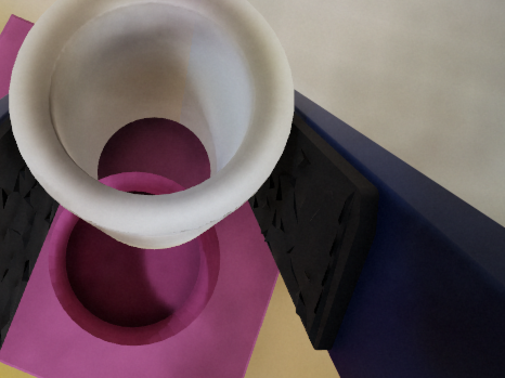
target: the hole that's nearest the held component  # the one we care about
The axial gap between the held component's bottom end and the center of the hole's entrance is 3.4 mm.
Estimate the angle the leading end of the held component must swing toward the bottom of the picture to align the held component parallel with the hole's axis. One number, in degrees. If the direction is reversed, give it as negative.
-1
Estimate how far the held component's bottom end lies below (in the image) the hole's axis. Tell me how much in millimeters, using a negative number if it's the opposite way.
-22.5
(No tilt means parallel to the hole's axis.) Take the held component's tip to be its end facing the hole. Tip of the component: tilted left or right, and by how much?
Right by 4°
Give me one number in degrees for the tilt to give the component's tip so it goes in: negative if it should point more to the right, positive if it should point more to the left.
+4°
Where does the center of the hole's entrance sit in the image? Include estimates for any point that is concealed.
(135, 255)
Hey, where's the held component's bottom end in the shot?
(154, 170)
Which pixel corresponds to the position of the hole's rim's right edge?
(220, 255)
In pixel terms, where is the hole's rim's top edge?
(136, 171)
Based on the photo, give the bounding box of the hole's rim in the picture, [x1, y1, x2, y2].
[48, 172, 220, 345]
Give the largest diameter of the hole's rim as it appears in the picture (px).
174
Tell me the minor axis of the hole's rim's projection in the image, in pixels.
171
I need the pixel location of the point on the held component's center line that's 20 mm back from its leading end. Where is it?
(153, 148)
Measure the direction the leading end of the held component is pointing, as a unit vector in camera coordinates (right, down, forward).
[0.00, 0.19, 0.98]
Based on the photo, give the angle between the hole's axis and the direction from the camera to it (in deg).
2
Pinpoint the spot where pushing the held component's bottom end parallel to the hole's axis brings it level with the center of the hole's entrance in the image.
(153, 173)
